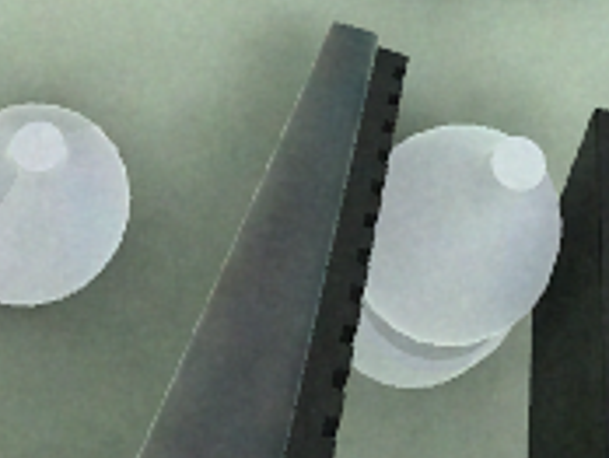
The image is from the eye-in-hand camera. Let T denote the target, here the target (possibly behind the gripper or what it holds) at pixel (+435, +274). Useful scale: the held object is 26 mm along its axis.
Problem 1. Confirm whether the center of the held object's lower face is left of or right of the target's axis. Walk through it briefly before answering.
Leading end at x=445, y=242, target at x=435, y=274
Gap along the axis ≈ 10.5 mm
Pushed straight on, it lands at x=417, y=263
Its miss has a component of 17.7 px left
Scale that way ≈ 9.41 px/mm
Offset = 17.7 / 9.41 = 1.9 mm
Final answer: Left
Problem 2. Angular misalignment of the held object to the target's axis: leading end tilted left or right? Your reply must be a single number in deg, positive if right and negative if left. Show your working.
Leading end at x=445, y=242
20 mm back along its center line: x=500, y=184
If it were straight, that would be at x=510, y=195
The difference has a component of 9.5 px left
At about 11.25 px/mm, that's 9.5 / 11.25 = 0.8 mm
Its back end leans asin(0.8 / 20) = 2° that way, so its leading end points right
Final answer: +2
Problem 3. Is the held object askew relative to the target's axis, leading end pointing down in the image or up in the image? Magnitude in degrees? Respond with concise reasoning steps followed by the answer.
Leading end at x=445, y=242
20 mm back along its center line: x=500, y=184
If it were straight, that would be at x=510, y=195
The difference has a component of 11.1 px up in the image
At about 11.73 px/mm, that's 11.1 / 11.73 = 0.9 mm
Its back end leans asin(0.9 / 20) = 3° that way, so its leading end points down in the image
Final answer: Down, 3°
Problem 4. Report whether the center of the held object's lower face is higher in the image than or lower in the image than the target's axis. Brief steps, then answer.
Leading end at x=445, y=242, target at x=435, y=274
Gap along the axis ≈ 10.5 mm
Pushed straight on, it lands at x=417, y=263
Its miss has a component of 9.9 px up in the image
Scale that way ≈ 9.91 px/mm
Offset = 9.9 / 9.91 = 1.0 mm
Final answer: Higher
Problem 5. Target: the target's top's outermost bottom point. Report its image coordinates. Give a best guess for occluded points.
x=435, y=372
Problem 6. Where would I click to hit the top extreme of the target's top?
x=435, y=180
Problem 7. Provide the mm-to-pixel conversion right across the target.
9.4
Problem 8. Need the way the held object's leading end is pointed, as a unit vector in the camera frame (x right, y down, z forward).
[-0.23, 0.47, 0.85]
